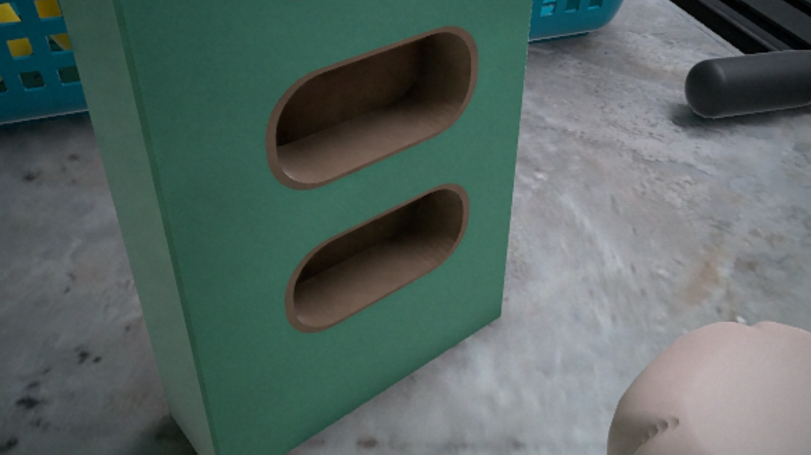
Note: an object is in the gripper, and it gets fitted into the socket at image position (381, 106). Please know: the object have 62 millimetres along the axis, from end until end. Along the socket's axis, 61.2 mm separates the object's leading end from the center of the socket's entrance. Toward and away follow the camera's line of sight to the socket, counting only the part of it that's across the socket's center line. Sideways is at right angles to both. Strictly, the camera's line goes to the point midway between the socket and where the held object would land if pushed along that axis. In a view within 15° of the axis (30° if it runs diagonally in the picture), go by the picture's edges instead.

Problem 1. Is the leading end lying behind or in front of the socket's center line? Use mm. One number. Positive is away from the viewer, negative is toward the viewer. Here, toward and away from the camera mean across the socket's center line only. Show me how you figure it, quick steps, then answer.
Leading end at (641, 382), socket at (381, 106)
Gap along the axis ≈ 61.2 mm
Pushed straight in, it lands at (385, 179)
Its miss has a component of 46.8 px away from the viewer
Scale that way ≈ 3.67 px/mm
Offset = 46.8 / 3.67 = 12.8 mm
Answer: 12.8

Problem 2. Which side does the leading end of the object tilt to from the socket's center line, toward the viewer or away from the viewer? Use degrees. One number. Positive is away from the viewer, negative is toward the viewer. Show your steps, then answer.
If it were straight, the object would be seen about 72° from end-on
It's seen about 73° from end-on
Its back end leans 73 - 72 = 1° away from the viewer, so its leading end points toward the viewer
Answer: -1

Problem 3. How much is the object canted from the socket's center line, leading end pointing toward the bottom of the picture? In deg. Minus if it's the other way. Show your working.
Leading end at (641, 382)
10 mm back along its center line: (703, 422)
If it were straight, that would be at (699, 428)
The difference has a component of 8.0 px toward the top of the picture
At about 7.38 px/mm, that's 8.0 / 7.38 = 1.1 mm
Its back end leans asin(1.1 / 10) = 6° that way, so its leading end points toward the bottom of the picture
Answer: 6
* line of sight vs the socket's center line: 46 degrees
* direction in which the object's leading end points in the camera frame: [-0.73, -0.38, 0.57]
